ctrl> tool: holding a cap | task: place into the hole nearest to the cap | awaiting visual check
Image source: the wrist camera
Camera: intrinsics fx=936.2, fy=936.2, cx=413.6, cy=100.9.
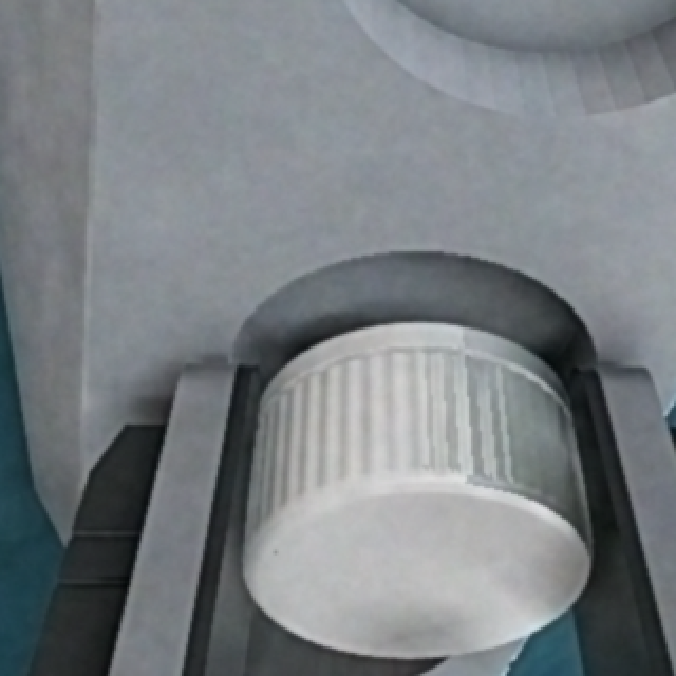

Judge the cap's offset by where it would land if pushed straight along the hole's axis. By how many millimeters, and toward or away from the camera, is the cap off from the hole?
3 mm away from the camera.
